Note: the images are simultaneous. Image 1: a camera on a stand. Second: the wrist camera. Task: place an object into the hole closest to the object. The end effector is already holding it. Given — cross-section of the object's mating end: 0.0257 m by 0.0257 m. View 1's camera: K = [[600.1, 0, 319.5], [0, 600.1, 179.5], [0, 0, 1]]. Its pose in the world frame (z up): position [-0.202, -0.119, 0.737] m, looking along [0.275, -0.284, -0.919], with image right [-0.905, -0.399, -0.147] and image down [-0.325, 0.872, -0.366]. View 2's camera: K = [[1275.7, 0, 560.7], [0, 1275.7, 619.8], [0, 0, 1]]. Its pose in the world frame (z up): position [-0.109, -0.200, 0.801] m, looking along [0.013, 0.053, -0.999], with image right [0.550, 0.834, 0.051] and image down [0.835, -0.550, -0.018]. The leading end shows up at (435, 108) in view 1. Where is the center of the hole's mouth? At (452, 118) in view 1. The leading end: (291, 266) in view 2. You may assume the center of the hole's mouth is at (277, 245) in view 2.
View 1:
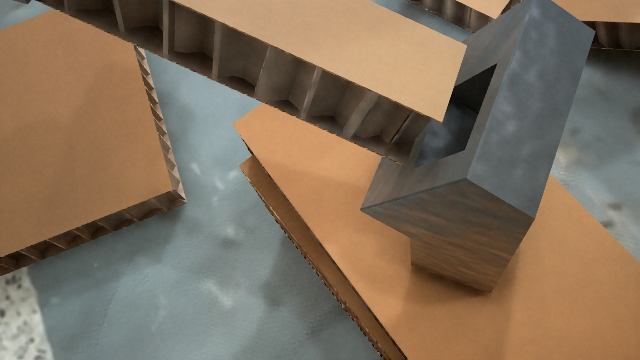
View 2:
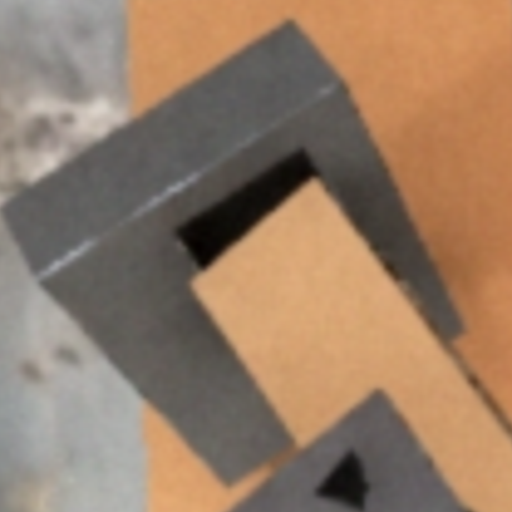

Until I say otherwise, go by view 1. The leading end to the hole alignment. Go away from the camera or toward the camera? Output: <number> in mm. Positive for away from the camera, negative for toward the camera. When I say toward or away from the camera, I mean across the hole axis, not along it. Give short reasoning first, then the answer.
View 1: leading end at (435, 108), hole at (452, 118)
View 2: leading end at (291, 266), hole at (277, 245)
Let g be the gap along the axis, d the offset away from view 1's camera, and s the offset downward in view 1
s ≈ 0.1 mm
In view 1 it looks 5.5 mm out along the axis: 0.93 g + 0.36 d = 5.5
In view 2 it looks -0.1 mm across the axis (right is positive): -0.52 d + 0.86 s = -0.1
Solving: g = 5.8 mm, d = 0.4 mm
=> -0.4
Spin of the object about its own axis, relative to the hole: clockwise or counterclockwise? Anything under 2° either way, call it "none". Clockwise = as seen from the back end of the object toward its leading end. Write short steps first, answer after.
Across its leading end, its midline runs from (422, 146) to (447, 73)
Matched to the hole, that would run from (419, 149) to (450, 69)
So it's rolled about 10° counterclockwise
=> counterclockwise
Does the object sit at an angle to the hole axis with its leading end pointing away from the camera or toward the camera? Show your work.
If it were straight, the object would be seen about 71° from end-on
It's seen about 81° from end-on
Its back end leans 81 - 71 = 10° away from the camera, so its leading end points toward the camera
=> toward
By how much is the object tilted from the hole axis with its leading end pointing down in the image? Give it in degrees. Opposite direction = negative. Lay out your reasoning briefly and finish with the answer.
Leading end at (435, 108)
50 mm back along its center line: (265, 31)
If it were straight, that would be at (274, 9)
The difference has a component of 23.3 px down in the image
At about 3.93 px/mm, that's 23.3 / 3.93 = 5.9 mm
Its back end leans asin(5.9 / 50) = 7° that way, so its leading end points up in the image
=> -7
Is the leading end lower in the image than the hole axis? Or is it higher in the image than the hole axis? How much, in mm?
lower, 0.1 mm
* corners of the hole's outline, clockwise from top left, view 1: (443, 93), (497, 62), (464, 150), (412, 169)
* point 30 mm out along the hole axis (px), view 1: (360, 62)
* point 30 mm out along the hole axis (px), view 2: (352, 354)
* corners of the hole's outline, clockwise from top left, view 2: (169, 233), (310, 142), (373, 256), (247, 338)
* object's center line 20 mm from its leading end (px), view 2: (352, 352)
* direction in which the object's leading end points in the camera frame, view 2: [-0.55, -0.77, 0.31]
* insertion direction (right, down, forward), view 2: [-0.50, -0.71, 0.50]
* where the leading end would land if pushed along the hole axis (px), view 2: (277, 246)
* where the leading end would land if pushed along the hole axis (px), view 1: (452, 118)
